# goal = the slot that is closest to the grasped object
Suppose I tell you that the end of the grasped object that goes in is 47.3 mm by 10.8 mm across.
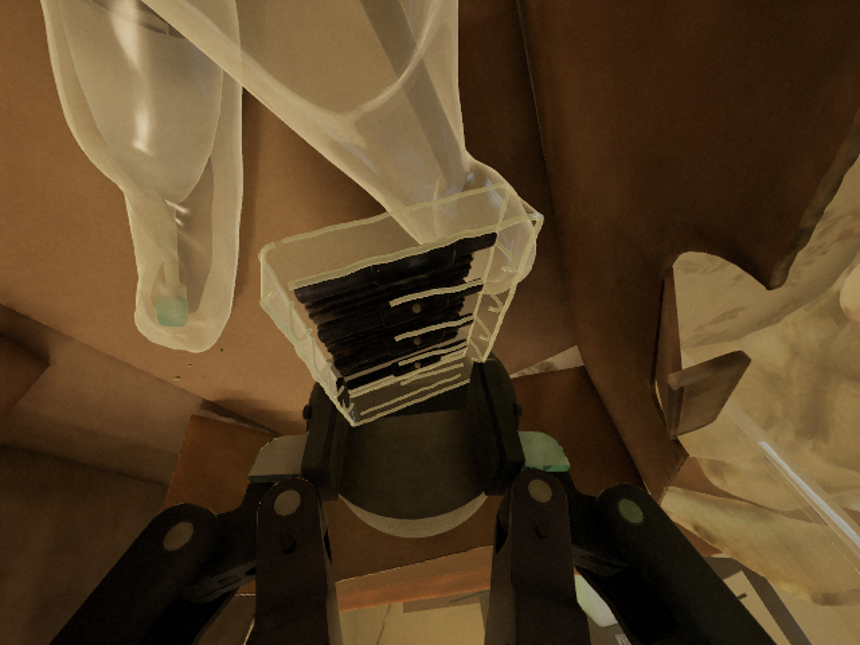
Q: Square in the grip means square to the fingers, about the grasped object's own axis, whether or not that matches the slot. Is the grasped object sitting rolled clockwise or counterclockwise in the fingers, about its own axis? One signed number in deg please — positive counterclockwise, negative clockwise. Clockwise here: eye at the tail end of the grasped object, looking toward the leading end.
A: 20

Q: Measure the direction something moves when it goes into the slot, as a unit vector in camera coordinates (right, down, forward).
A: [0.00, 0.64, 0.77]

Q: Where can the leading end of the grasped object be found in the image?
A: [413, 389]

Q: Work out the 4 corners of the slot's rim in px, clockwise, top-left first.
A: [347, 391], [473, 378], [480, 407], [346, 422]

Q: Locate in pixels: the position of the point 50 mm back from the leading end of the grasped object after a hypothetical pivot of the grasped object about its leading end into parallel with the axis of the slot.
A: [406, 287]

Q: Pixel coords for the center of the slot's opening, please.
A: [413, 399]

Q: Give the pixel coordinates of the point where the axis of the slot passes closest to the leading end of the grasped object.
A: [412, 389]

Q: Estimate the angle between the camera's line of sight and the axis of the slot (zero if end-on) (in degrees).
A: 27°

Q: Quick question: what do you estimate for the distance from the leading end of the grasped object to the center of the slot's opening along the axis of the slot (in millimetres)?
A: 7.4 mm

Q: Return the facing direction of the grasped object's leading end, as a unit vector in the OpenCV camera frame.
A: [-0.03, 0.51, 0.86]

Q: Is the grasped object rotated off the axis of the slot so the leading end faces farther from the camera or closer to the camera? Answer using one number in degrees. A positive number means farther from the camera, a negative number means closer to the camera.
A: 10

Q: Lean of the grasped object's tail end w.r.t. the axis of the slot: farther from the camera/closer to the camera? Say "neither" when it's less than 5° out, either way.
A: Closer

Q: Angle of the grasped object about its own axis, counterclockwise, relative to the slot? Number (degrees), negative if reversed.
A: 16

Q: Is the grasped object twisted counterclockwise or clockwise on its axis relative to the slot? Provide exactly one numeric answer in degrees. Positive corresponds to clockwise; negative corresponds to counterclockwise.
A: -16

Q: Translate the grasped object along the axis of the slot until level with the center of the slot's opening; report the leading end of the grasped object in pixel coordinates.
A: [414, 399]

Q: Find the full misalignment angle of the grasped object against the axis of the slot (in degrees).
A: 10°
